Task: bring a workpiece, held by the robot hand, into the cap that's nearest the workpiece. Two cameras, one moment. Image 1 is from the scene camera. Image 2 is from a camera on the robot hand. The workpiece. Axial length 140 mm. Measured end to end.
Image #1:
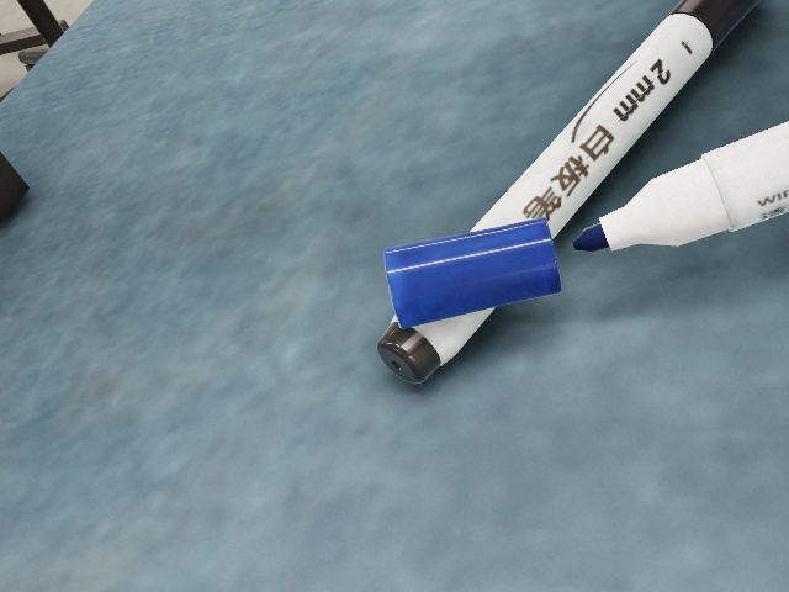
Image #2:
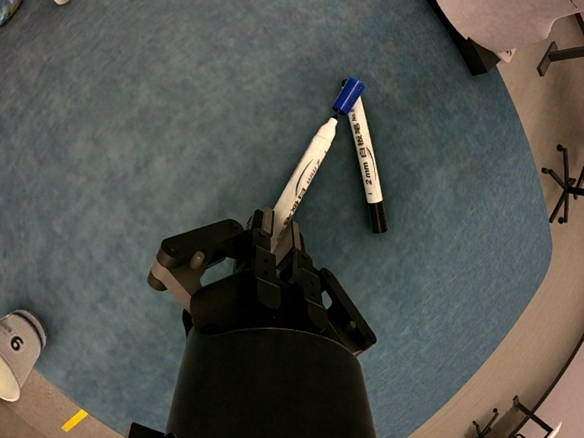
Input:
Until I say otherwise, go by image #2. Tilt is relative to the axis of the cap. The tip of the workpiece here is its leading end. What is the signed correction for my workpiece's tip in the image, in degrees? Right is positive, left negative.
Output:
2°

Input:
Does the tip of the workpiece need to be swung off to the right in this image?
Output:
Yes.

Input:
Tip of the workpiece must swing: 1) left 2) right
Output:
2

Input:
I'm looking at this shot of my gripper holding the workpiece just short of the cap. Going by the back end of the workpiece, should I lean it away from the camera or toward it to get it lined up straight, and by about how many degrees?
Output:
Away from the camera, 12°

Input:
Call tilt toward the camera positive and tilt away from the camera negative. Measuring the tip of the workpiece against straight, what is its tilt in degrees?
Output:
-12°

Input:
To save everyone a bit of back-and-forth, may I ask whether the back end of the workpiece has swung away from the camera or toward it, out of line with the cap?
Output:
Toward

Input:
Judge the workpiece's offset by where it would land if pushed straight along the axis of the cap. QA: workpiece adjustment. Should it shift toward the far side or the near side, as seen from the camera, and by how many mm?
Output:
Far side, 1.8 mm
